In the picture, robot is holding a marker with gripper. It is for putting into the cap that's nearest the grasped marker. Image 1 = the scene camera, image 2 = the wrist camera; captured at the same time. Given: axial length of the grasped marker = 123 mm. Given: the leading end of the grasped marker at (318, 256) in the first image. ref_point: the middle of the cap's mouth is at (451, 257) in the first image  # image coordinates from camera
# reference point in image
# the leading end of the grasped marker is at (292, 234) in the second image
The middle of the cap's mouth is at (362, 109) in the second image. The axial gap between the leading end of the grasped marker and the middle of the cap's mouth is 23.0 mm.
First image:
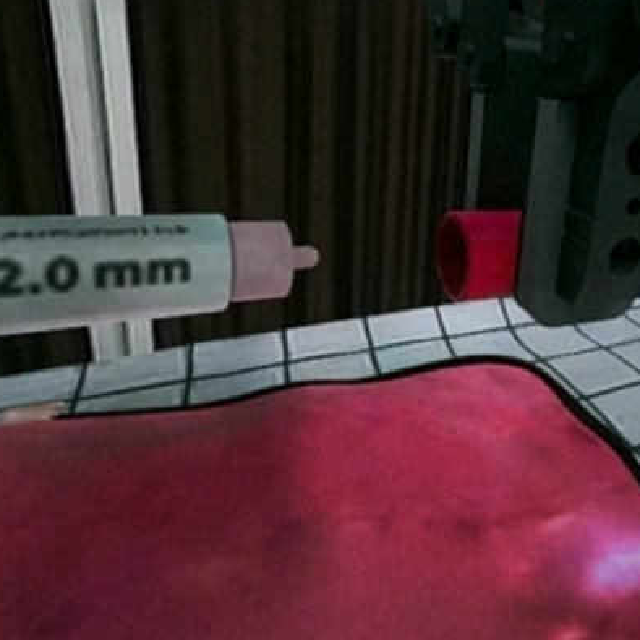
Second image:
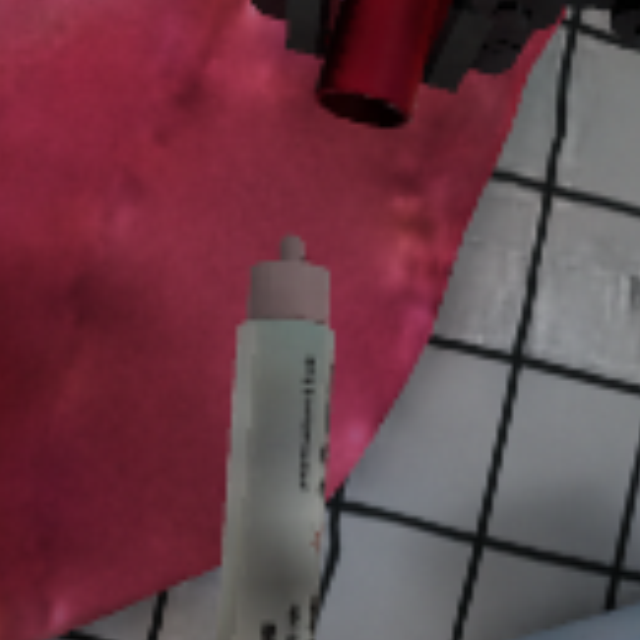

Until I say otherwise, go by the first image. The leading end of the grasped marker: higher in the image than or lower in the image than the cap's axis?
higher
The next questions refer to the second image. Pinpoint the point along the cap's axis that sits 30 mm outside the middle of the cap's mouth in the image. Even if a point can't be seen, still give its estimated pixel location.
(317, 285)
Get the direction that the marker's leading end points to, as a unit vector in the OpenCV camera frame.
[0.07, -1.00, 0.04]
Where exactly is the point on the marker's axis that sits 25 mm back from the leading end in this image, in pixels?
(282, 390)
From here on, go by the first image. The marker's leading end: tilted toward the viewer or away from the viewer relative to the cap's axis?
away
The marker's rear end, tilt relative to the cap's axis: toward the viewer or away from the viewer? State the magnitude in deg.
12 deg toward
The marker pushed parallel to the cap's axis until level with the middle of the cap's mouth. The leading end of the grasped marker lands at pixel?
(440, 247)
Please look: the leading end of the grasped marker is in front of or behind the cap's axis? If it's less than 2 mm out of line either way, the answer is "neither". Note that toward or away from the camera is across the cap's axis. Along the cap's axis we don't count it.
behind
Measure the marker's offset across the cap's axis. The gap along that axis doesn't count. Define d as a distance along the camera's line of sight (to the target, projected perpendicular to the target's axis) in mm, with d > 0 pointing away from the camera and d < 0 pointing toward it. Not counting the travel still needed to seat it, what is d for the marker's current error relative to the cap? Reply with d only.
5.4
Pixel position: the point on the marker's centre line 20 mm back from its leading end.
(189, 264)
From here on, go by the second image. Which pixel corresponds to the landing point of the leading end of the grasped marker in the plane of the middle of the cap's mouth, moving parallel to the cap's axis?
(327, 101)
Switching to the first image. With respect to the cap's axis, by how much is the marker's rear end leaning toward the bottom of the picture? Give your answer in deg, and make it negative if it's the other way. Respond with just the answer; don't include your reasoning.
0
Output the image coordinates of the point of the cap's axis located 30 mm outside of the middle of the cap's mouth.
(277, 270)
